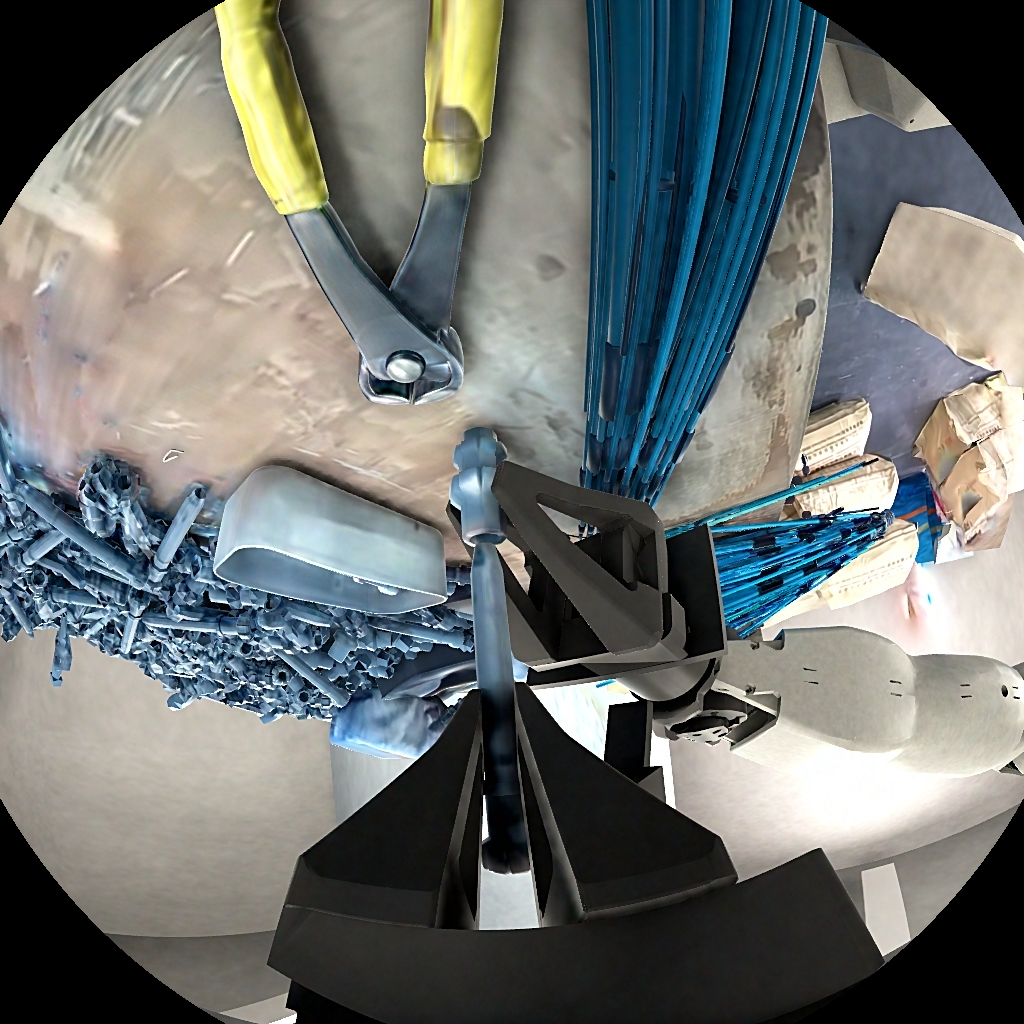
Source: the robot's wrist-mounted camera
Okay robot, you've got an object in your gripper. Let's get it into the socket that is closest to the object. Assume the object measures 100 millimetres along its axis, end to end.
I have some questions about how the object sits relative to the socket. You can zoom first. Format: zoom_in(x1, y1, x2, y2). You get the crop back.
zoom_in(400, 470, 600, 670)
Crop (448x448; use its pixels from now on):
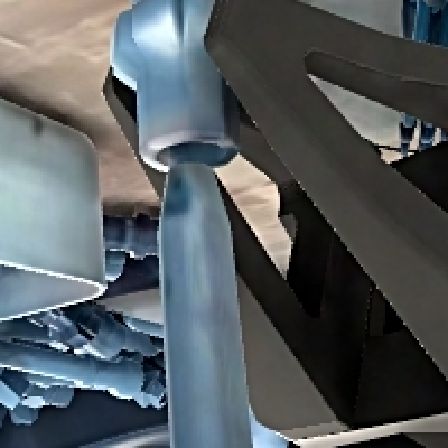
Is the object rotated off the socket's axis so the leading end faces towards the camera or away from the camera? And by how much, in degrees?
4° away
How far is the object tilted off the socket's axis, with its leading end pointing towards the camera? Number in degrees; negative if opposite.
-4
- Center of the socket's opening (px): (190, 155)
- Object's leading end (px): (189, 172)
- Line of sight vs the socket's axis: 68°
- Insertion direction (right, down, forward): [-0.10, -0.89, 0.44]
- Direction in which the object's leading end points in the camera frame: [-0.10, -0.86, 0.50]
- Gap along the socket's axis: 3.5 mm
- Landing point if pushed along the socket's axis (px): (188, 150)
